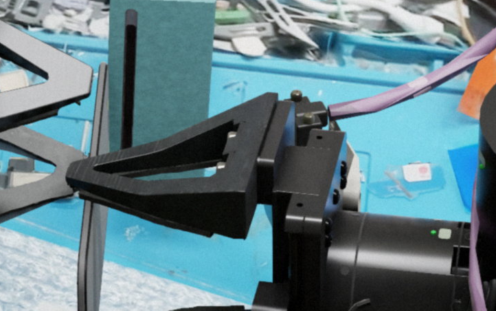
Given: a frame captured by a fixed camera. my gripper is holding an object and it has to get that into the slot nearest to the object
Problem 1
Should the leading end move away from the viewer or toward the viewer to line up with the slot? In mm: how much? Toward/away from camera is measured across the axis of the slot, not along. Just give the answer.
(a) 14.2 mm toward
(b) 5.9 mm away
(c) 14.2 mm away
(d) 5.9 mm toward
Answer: a

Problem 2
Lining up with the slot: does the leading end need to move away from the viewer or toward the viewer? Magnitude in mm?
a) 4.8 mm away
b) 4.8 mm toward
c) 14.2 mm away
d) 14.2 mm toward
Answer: d

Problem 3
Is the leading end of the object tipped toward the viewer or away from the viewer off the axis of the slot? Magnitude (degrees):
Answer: 1° away

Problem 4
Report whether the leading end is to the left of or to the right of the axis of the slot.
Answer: Left

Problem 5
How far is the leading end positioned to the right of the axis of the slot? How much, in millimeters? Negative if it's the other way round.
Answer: -8.9

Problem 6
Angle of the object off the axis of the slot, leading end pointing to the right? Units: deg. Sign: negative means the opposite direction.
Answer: 1

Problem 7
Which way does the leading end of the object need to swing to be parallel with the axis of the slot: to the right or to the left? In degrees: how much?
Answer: 1° left

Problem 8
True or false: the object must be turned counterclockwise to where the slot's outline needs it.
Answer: False
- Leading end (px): [105, 124]
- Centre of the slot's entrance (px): [128, 98]
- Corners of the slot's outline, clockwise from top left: [125, 24], [136, 24], [130, 167], [120, 167]
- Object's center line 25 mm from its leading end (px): [101, 158]
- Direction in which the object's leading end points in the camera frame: [-0.01, -0.57, 0.82]
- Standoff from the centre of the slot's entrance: 0.5 mm
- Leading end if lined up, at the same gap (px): [128, 98]
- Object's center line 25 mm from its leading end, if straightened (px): [102, 159]
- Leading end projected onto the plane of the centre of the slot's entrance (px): [105, 123]
